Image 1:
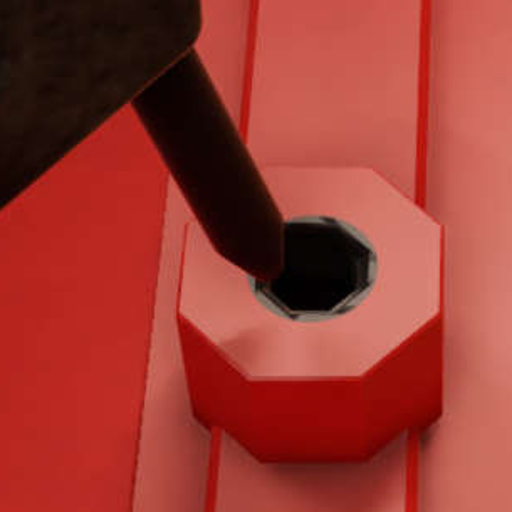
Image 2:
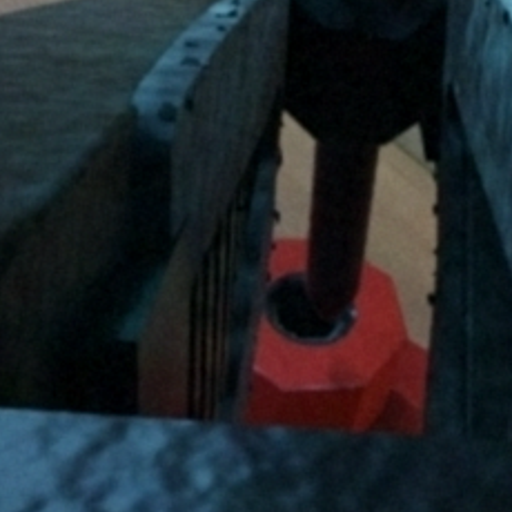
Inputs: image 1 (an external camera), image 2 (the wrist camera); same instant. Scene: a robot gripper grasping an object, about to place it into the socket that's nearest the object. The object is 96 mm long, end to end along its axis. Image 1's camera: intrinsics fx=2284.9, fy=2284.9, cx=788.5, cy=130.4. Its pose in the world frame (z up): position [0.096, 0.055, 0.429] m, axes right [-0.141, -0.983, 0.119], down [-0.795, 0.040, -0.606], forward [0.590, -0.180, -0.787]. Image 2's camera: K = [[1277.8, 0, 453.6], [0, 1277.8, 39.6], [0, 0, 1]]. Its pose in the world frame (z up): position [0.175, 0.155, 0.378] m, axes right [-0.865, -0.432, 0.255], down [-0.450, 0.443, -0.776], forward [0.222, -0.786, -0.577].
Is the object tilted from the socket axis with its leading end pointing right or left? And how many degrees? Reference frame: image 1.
13.6° right
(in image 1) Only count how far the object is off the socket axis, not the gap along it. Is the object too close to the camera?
Yes.
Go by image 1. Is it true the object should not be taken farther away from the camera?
No
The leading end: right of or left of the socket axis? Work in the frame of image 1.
Left
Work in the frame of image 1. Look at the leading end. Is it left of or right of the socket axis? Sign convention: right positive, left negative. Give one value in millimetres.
-3.5
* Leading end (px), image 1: x=269, y=270
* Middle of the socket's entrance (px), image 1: x=312, y=267
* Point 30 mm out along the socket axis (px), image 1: x=294, y=43
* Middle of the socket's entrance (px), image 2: x=309, y=307
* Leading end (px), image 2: x=329, y=311
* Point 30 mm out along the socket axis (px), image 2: x=365, y=114
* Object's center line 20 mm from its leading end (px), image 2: x=340, y=209
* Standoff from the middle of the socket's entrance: 5.1 mm
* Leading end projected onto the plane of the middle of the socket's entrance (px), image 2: x=320, y=341
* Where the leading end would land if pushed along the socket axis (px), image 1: x=273, y=304
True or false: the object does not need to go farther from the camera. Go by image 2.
False
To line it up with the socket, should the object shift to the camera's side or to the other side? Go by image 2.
the other side
